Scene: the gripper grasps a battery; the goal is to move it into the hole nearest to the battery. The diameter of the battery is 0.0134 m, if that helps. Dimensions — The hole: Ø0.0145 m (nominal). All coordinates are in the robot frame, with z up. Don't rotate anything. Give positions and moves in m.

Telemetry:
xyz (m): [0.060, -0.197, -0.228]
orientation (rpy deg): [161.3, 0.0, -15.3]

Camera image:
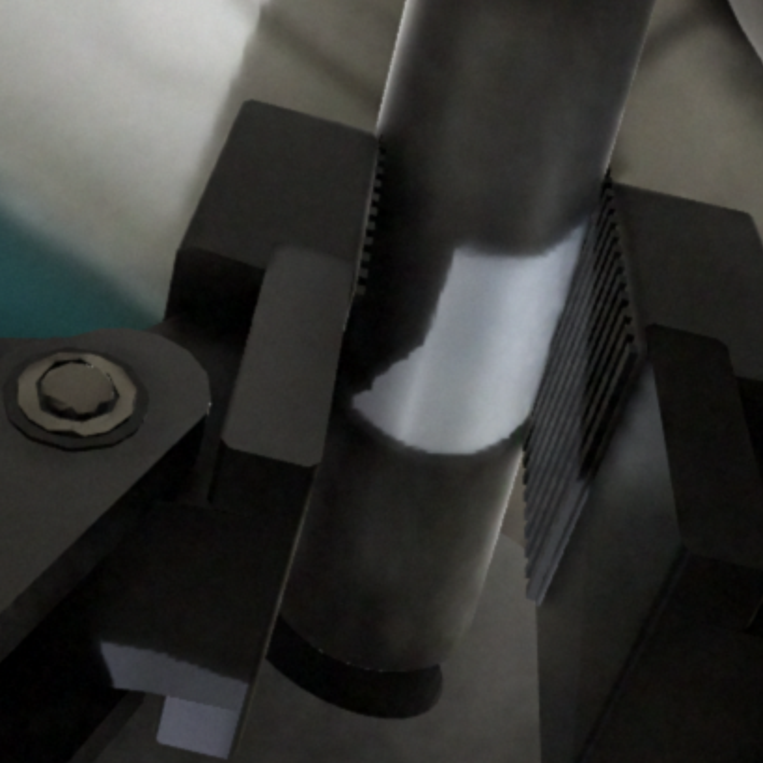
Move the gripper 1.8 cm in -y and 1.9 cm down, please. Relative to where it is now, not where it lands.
[0.000, -0.018, -0.019]
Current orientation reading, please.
[161.3, 0.0, -15.3]
